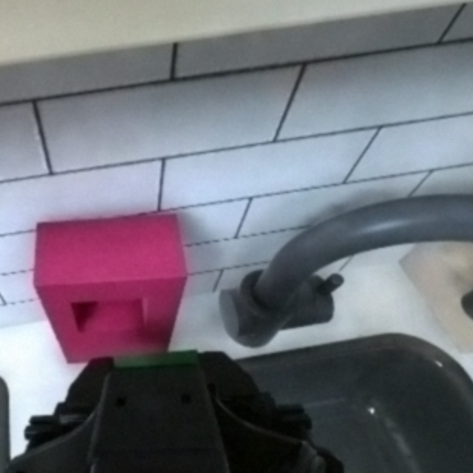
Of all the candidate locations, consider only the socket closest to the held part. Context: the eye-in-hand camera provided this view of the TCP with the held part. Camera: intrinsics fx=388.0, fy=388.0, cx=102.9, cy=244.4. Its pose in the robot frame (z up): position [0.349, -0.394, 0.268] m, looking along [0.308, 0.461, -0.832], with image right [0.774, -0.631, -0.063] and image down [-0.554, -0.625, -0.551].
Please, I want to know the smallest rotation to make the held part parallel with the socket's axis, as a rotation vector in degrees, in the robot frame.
[-10, 8, 0]
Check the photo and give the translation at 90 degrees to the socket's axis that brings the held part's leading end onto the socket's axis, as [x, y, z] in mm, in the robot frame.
[-16.6, 12.3, -4.1]
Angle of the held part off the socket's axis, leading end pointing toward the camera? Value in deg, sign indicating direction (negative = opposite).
13
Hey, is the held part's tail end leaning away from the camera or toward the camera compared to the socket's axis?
away
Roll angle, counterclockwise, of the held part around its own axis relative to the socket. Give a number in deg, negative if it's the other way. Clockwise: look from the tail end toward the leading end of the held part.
6
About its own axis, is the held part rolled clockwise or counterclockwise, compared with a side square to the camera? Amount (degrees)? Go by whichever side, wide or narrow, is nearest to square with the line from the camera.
counterclockwise, 1°
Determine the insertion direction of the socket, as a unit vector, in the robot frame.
[0.60, 0.80, 0.00]
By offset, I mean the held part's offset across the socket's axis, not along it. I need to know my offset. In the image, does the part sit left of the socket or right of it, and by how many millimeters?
Right of it, 20.7 mm
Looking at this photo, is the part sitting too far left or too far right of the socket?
It's sitting too far right.
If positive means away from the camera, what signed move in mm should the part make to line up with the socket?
+3.4 mm
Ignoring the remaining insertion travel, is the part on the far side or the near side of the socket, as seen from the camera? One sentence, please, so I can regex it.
It is on the near side.
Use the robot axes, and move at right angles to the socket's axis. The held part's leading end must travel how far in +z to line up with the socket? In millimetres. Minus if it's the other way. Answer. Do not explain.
-4.1
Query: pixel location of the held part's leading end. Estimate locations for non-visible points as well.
[155, 356]
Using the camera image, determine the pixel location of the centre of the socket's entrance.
[110, 316]
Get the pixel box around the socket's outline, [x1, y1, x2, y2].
[70, 297, 148, 332]
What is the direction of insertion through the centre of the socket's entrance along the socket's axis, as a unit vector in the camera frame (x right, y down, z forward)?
[-0.04, -0.83, 0.55]
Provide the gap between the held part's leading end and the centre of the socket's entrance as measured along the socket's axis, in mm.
23.5 mm
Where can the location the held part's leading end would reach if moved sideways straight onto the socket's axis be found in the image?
[113, 361]
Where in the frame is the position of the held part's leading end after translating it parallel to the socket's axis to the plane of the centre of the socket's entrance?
[150, 310]
